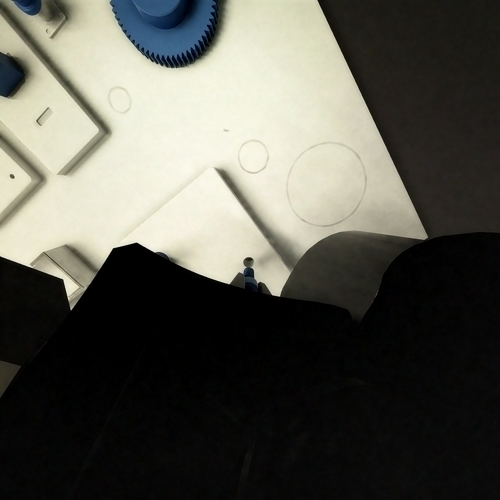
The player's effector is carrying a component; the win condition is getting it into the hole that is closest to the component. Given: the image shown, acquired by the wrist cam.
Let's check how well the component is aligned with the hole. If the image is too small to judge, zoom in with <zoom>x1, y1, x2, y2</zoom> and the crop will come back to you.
<zoom>190, 220, 290, 320</zoom>
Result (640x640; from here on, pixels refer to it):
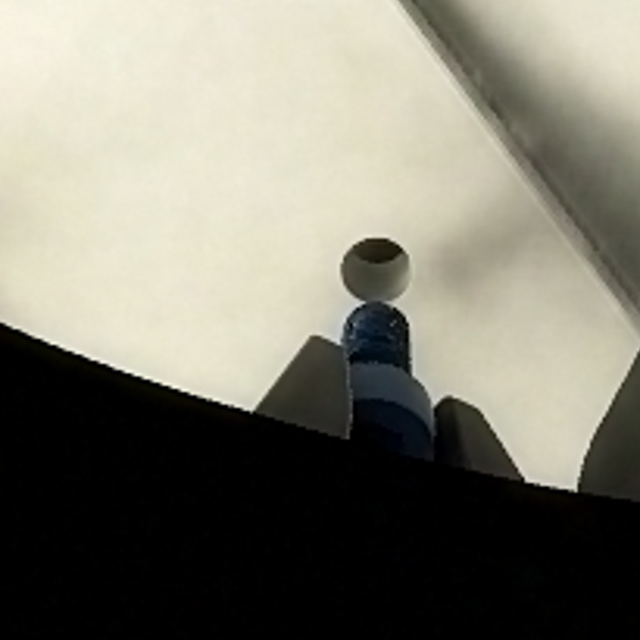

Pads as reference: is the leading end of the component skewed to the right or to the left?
right

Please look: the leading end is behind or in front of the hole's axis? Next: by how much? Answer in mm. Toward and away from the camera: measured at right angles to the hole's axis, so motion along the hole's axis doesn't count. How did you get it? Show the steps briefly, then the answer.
Leading end at (376, 330), hole at (376, 271)
Gap along the axis ≈ 10.7 mm
Pushed straight in, it lands at (376, 295)
Its miss has a component of 24.4 px away from the viewer
Scale that way ≈ 7.22 px/mm
Offset = 24.4 / 7.22 = 3.4 mm
Answer: behind, 3.4 mm
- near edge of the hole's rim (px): (377, 238)
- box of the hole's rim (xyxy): [342, 238, 411, 303]
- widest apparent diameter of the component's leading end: 68 px
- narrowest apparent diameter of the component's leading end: 61 px
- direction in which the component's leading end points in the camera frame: [0.01, -0.34, 0.94]
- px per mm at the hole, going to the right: 7.8
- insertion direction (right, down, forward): [0.00, -0.32, 0.95]
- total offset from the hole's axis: 3.4 mm
